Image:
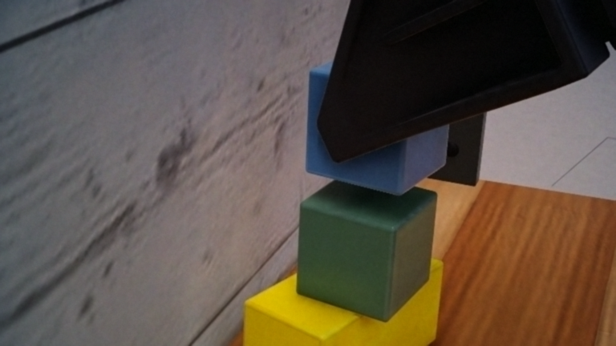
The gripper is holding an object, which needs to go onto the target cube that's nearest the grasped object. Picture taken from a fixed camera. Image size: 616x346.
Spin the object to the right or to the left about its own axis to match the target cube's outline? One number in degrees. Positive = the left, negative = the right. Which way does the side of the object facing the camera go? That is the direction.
-2
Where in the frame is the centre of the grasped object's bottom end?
(376, 169)
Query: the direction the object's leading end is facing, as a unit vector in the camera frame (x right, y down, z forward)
[-0.04, 0.93, 0.36]
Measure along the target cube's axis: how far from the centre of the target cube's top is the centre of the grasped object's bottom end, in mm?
7.6 mm
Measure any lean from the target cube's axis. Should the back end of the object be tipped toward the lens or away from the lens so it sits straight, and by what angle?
Toward the lens, 2°
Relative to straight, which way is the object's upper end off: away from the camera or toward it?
Its upper end is off away from the camera.
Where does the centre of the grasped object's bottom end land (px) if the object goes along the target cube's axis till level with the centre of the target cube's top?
(374, 194)
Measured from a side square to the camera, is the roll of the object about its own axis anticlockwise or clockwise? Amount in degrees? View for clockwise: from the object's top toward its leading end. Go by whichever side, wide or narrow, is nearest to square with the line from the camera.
clockwise, 26 degrees
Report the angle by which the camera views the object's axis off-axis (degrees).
69 degrees
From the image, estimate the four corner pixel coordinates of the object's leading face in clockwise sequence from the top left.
(303, 173), (354, 145), (446, 166), (400, 197)
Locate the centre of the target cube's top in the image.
(370, 196)
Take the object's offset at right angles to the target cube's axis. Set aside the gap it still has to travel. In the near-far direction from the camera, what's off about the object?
It's too far from the camera.
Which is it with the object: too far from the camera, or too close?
Too far from the camera, 1.1 mm.
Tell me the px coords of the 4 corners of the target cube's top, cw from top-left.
(297, 201), (348, 167), (440, 190), (395, 228)
